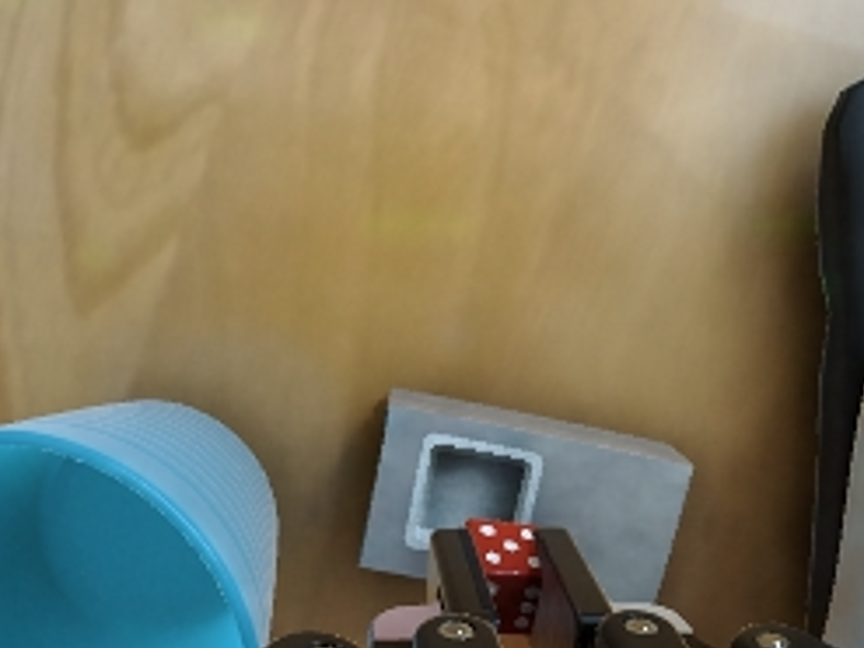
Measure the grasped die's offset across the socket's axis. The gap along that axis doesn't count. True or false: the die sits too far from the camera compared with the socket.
True
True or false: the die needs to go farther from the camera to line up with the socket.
False
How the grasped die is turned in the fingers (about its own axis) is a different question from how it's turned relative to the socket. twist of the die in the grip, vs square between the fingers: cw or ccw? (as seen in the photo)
cw
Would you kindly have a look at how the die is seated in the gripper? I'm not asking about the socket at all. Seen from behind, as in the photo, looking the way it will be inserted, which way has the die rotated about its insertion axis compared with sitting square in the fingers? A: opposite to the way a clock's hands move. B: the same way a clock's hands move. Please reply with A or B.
B
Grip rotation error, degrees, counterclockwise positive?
-7°
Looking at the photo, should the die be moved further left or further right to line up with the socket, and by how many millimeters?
Further left, 2.4 mm
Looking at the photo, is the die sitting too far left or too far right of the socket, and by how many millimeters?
Too far right, 2.4 mm
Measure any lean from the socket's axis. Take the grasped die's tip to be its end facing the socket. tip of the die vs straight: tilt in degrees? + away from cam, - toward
-21°
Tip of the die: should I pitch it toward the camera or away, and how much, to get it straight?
Away, 21°
